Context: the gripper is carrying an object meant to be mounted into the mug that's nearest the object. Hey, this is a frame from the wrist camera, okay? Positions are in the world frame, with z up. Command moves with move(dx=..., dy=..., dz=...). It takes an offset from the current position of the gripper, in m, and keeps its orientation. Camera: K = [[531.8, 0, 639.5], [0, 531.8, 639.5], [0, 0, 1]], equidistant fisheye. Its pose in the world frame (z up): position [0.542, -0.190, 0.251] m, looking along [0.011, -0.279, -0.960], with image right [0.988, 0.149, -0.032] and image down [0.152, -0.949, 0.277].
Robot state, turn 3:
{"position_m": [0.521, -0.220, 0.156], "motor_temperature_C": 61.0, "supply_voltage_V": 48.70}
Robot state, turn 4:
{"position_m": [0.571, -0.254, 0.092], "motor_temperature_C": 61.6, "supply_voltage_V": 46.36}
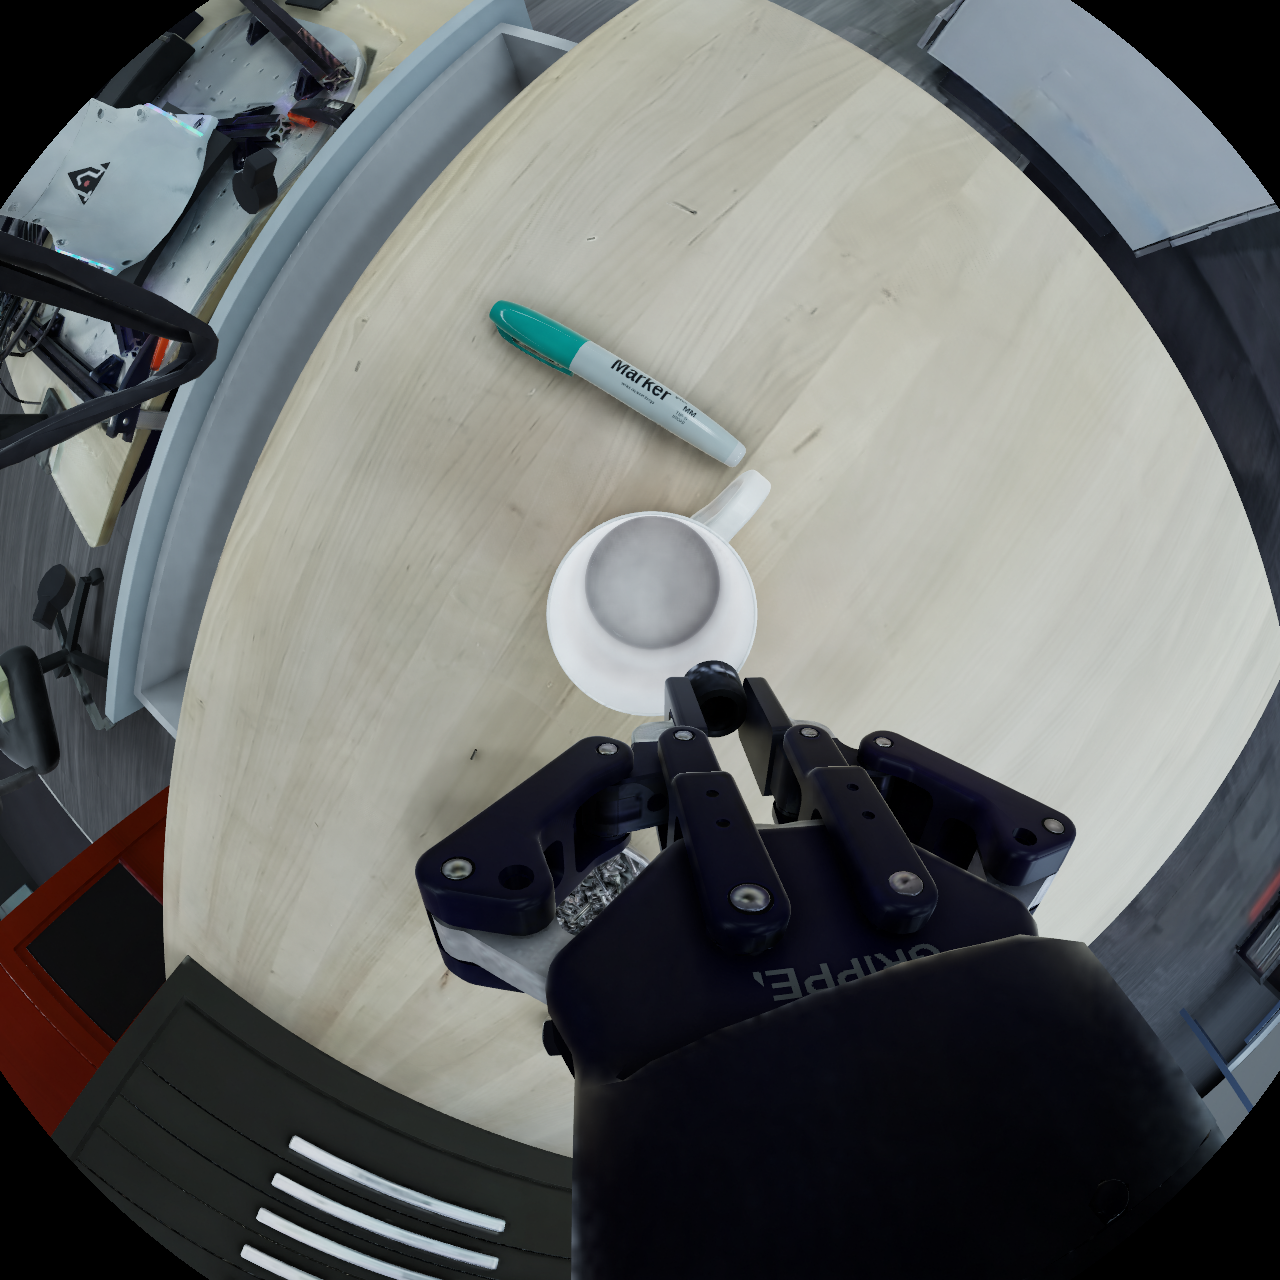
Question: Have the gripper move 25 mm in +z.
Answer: move(dx=0.000, dy=0.000, dz=0.025)
